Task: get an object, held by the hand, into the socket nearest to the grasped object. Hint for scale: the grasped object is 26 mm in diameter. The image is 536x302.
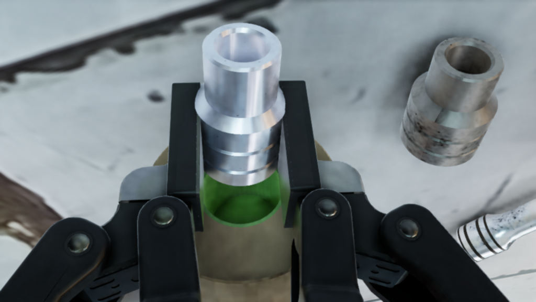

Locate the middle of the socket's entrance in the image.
(241, 188)

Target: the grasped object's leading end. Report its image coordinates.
(239, 154)

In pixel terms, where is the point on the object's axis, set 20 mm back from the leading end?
(240, 108)

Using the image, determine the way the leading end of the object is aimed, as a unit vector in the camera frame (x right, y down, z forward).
[-0.06, 0.66, 0.75]

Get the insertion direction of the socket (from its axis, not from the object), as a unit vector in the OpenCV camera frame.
[0.02, 0.61, 0.79]

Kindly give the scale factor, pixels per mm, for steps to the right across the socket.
3.0

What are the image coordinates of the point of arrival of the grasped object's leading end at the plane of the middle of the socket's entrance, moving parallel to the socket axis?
(242, 177)

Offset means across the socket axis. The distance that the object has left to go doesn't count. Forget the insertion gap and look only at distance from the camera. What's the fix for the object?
Move it toward the camera.

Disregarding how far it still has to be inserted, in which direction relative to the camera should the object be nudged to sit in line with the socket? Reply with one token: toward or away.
toward

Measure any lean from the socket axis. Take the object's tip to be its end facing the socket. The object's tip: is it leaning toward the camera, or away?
toward

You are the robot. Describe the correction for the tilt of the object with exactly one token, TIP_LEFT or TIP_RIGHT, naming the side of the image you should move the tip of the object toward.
TIP_RIGHT

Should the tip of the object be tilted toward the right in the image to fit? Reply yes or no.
yes

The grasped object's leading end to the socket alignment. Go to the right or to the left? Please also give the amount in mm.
1 mm left
